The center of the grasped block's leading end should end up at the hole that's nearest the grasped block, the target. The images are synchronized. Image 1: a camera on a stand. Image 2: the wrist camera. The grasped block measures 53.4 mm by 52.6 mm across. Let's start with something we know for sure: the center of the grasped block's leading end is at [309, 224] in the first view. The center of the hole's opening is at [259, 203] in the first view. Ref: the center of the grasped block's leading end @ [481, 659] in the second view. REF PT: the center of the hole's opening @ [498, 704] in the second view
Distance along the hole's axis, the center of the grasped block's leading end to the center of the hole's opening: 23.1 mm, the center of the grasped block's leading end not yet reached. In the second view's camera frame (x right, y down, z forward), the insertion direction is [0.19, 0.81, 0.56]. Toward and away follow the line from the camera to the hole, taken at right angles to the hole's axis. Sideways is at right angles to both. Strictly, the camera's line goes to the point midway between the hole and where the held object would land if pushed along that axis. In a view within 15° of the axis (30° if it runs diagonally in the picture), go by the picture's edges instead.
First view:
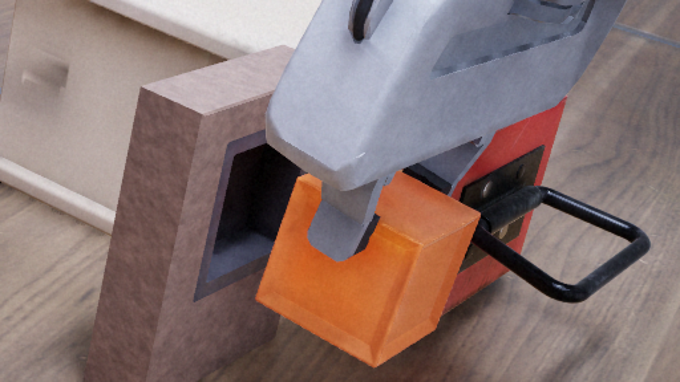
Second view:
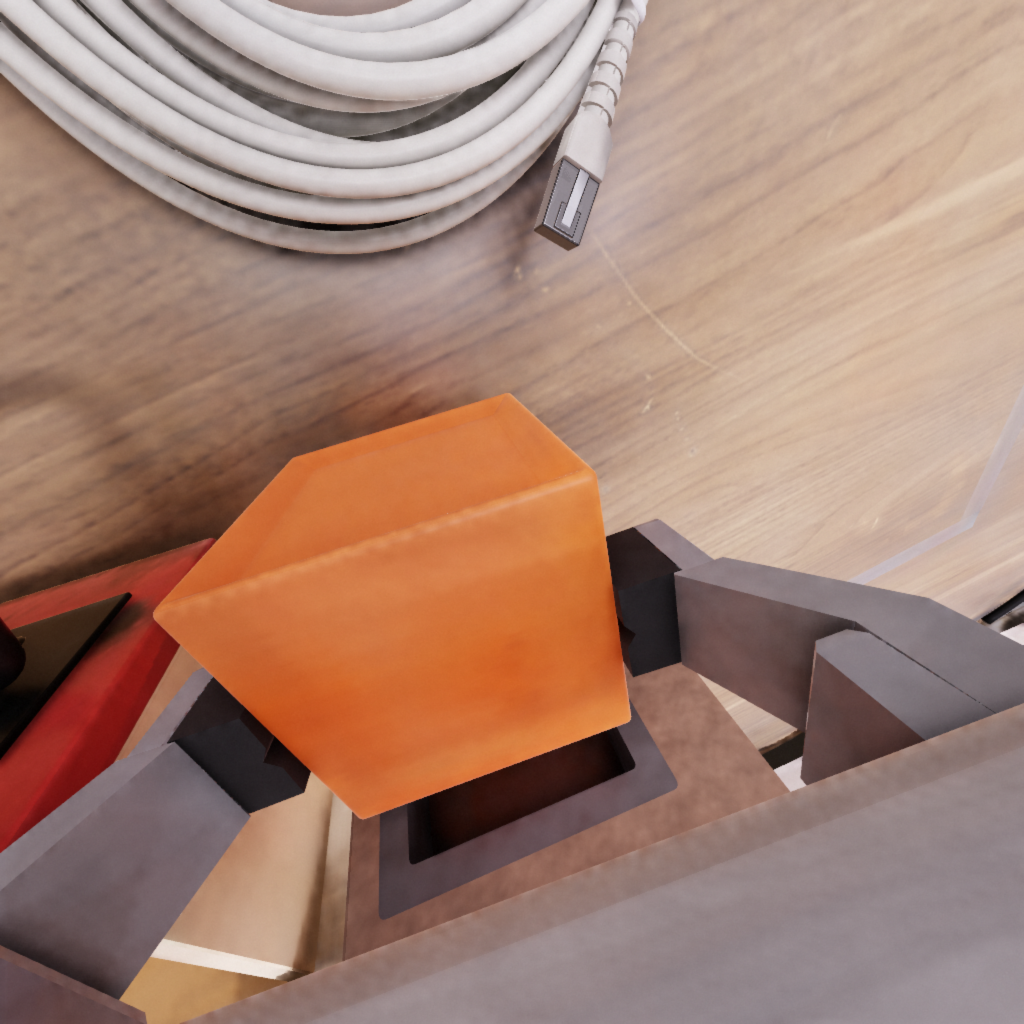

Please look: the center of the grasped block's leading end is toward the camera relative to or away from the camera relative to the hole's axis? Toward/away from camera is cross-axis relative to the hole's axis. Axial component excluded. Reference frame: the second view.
Toward
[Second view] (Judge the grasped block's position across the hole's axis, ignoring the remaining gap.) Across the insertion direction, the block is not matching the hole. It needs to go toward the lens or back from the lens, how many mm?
Back from the lens, 1 mm.
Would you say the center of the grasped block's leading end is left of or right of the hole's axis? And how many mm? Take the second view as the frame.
0 mm
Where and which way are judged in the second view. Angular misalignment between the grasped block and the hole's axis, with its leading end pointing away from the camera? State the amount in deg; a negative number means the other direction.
-5
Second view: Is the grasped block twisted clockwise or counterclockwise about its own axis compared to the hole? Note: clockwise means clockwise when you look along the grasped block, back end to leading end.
Clockwise
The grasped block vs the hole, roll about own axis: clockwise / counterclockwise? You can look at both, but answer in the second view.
Clockwise
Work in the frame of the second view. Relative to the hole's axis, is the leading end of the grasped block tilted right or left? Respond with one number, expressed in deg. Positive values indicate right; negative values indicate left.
1
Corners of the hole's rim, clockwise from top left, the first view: [234, 155], [311, 125], [282, 246], [205, 283]
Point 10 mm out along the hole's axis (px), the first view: [280, 213]
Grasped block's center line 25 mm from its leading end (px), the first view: [364, 253]
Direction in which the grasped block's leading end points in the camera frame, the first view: [-0.83, -0.44, 0.34]
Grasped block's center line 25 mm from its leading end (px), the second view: [448, 584]
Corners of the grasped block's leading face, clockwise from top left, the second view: [385, 619], [552, 563], [633, 723], [359, 823]
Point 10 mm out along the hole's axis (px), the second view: [491, 684]
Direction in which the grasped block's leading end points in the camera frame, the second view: [0.24, 0.83, 0.50]
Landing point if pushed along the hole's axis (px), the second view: [500, 707]
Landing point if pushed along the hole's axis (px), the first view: [259, 200]
